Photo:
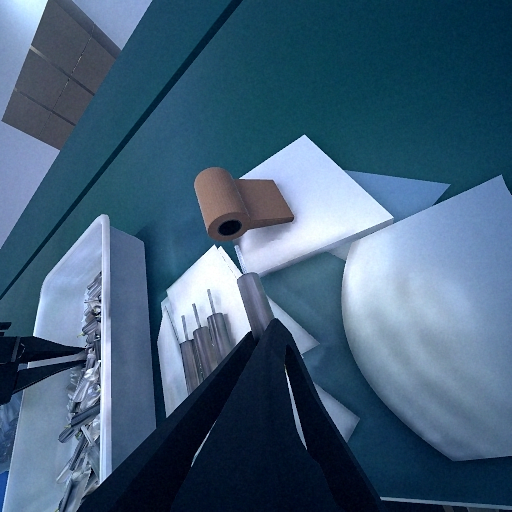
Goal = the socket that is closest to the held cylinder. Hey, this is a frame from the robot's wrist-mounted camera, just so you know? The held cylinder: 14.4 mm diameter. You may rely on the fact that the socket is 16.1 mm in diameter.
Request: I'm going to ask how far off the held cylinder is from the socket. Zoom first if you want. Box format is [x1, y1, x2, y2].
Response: [160, 190, 300, 330]
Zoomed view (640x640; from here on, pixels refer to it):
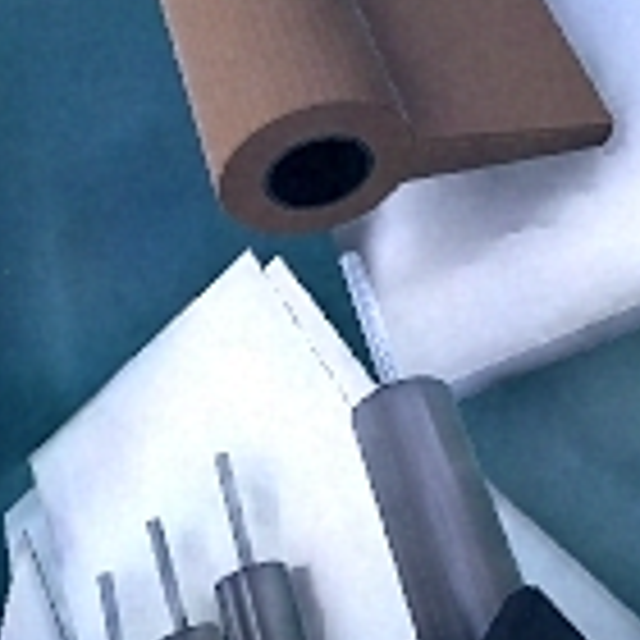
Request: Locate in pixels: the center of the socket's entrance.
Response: (319, 174)
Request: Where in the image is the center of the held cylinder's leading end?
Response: (349, 257)
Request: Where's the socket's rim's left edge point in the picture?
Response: (271, 190)
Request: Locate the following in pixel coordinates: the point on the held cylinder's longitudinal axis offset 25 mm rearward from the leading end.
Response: (396, 394)
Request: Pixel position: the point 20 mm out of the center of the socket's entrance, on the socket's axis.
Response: (356, 276)
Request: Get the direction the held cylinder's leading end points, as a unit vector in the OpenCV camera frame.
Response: [-0.32, -0.79, 0.52]
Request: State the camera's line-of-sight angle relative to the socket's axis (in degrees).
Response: 53
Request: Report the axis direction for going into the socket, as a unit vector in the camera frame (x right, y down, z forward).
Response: [-0.34, -0.83, 0.44]
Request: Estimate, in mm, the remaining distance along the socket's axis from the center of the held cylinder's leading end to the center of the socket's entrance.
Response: 15.2 mm
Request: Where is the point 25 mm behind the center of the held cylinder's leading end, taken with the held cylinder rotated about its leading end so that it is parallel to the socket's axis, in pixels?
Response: (401, 399)
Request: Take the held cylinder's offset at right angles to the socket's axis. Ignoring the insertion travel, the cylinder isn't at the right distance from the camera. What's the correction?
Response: Bring it closer to the camera.
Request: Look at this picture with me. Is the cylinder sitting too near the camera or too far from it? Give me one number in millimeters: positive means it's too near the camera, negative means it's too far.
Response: -2.2 mm
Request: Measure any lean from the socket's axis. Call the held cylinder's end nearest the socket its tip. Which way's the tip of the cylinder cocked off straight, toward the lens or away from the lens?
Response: Away
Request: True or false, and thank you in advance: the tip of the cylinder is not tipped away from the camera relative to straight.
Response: False
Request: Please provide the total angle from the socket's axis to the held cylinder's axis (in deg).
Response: 5
